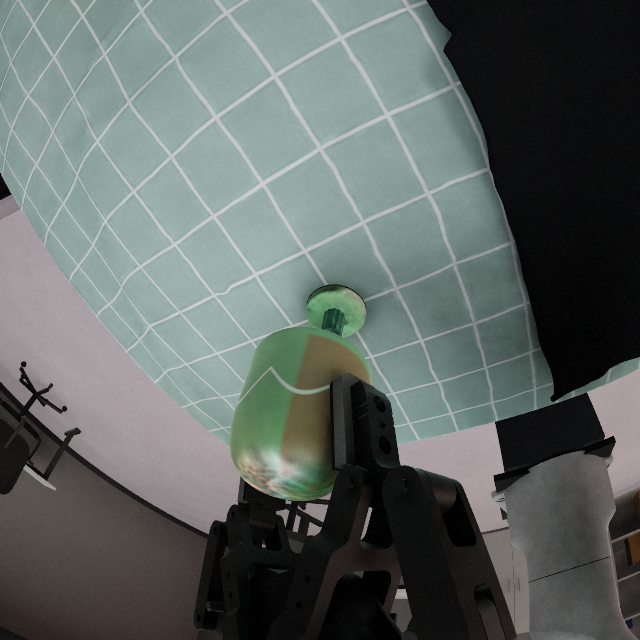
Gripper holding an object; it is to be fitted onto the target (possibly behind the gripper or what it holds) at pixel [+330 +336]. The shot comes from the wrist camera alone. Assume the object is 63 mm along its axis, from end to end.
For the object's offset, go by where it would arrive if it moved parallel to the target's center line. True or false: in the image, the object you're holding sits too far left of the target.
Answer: True

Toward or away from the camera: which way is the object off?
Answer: Toward the camera

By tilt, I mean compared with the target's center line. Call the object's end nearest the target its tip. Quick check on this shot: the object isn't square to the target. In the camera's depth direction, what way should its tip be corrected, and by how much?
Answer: Toward the camera, 3°
